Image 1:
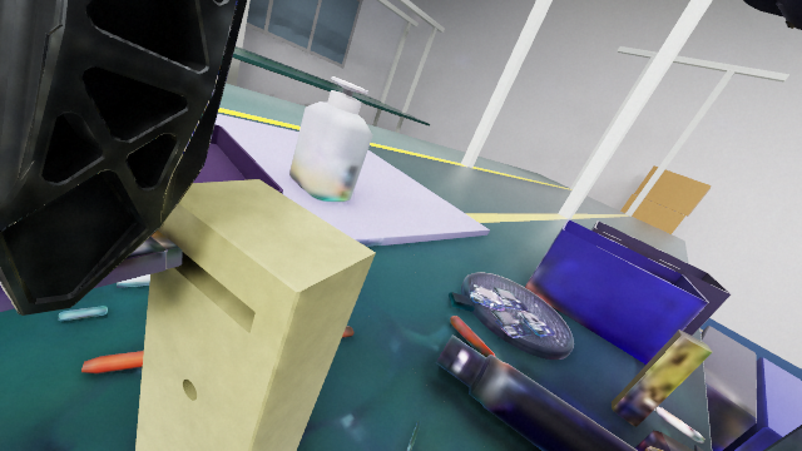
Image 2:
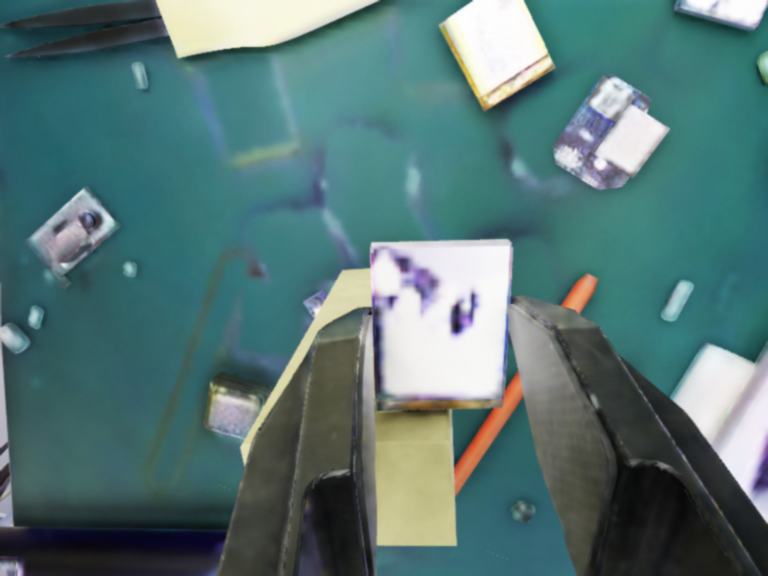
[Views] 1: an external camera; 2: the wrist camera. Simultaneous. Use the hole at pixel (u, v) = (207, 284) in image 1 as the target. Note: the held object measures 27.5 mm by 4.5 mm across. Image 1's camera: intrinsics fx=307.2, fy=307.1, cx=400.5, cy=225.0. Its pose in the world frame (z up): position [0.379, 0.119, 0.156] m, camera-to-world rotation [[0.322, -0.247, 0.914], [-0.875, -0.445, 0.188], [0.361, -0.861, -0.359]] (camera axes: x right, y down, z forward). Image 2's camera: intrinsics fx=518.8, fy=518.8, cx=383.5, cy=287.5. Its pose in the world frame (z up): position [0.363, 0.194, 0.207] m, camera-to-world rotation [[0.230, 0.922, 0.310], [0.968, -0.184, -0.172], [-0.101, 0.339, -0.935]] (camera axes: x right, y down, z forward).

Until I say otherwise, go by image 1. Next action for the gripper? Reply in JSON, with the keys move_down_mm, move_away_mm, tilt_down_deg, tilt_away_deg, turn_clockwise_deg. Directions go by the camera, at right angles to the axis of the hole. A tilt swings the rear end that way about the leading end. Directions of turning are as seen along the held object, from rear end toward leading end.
{"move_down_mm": 14.6, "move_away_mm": -12.4, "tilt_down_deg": 2, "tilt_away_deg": -4, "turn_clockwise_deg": 7}
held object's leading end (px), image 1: (150, 231)
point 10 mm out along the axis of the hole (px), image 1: (155, 303)
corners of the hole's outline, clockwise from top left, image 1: (169, 240), (255, 312), (249, 334), (167, 262)
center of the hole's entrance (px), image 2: (356, 405)
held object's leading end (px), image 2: (438, 405)
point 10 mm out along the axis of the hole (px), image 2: (351, 367)
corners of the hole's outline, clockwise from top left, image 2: (298, 400), (420, 396), (419, 411), (291, 414)
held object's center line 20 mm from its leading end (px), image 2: (439, 319)
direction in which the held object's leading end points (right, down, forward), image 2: [0.02, 0.95, 0.32]
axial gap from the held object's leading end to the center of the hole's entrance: 1.7 mm
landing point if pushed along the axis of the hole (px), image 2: (438, 411)
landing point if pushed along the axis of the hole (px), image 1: (158, 230)
